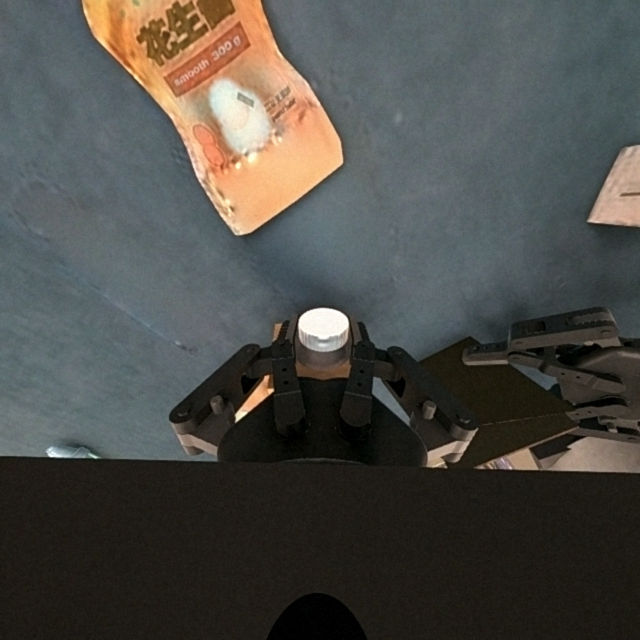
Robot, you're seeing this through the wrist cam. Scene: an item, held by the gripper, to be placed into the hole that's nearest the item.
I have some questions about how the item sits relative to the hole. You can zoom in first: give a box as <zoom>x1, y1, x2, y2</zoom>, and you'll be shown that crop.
<zoom>290, 310, 390, 410</zoom>
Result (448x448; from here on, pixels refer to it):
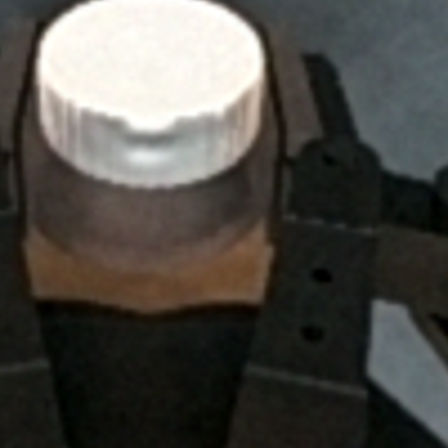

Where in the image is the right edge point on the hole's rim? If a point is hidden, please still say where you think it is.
(254, 161)

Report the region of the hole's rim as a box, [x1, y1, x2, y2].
[34, 84, 254, 254]

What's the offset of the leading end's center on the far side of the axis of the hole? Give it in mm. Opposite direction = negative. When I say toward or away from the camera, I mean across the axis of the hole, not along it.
-3

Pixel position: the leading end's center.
(150, 113)

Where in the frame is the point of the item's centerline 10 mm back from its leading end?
(150, 68)

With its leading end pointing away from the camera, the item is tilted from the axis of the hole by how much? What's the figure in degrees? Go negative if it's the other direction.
-8

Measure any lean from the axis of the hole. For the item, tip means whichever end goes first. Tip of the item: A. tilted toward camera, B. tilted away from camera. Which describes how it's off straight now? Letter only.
A

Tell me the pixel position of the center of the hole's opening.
(144, 162)

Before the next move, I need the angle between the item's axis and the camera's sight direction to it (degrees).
51°

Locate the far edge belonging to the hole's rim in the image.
(144, 84)

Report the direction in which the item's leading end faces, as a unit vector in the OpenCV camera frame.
[0.00, 0.82, 0.57]

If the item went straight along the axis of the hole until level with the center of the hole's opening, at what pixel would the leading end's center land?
(150, 174)

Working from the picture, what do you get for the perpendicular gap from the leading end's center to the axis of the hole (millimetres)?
3 mm
